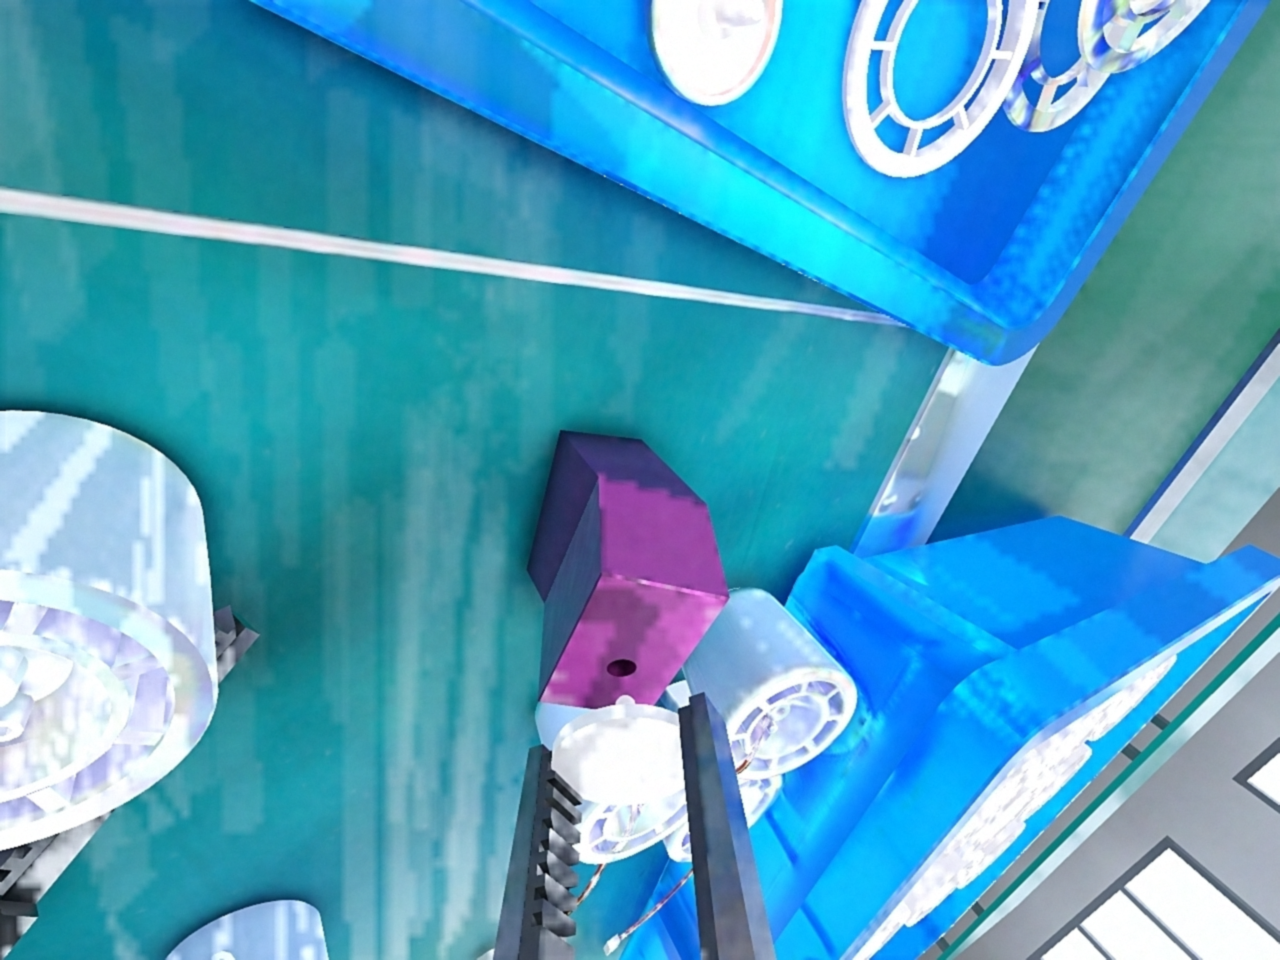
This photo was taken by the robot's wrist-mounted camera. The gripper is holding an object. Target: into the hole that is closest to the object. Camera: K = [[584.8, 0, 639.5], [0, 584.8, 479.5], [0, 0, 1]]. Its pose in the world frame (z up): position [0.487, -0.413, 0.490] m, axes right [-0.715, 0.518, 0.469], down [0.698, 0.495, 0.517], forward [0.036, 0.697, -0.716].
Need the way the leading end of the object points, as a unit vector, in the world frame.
[-0.31, 0.29, -0.91]

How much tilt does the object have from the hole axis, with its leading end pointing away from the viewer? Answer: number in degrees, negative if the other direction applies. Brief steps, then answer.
Leading end at (625, 699)
10 mm back along its center line: (626, 738)
If it were straight, that would be at (627, 740)
The difference has a component of 2.3 px toward the viewer
At about 2.25 px/mm, that's 2.3 / 2.25 = 1.0 mm
Its rear end leans asin(1.0 / 10) = 6° that way, so its leading end points away from the viewer
Final answer: 6

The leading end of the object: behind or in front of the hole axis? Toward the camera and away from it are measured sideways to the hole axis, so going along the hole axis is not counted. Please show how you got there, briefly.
Leading end at (625, 699), hole at (621, 668)
Gap along the axis ≈ 9.7 mm
Pushed straight in, it lands at (623, 663)
Its miss has a component of 4.4 px toward the viewer
Scale that way ≈ 2.31 px/mm
Offset = 4.4 / 2.31 = 1.9 mm
Final answer: In front

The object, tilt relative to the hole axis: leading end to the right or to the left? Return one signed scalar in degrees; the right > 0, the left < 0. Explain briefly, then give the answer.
Leading end at (625, 699)
10 mm back along its center line: (626, 738)
If it were straight, that would be at (627, 740)
The difference has a component of 0.8 px to the left
At about 4.5 px/mm, that's 0.8 / 4.5 = 0.2 mm
Its rear end leans asin(0.2 / 10) = 1° that way, so its leading end points to the right
Final answer: 1

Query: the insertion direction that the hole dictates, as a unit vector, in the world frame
[-0.36, 0.19, -0.91]
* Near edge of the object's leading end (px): (624, 693)
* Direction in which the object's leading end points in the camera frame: [-0.05, -0.54, 0.84]
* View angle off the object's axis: 54 degrees
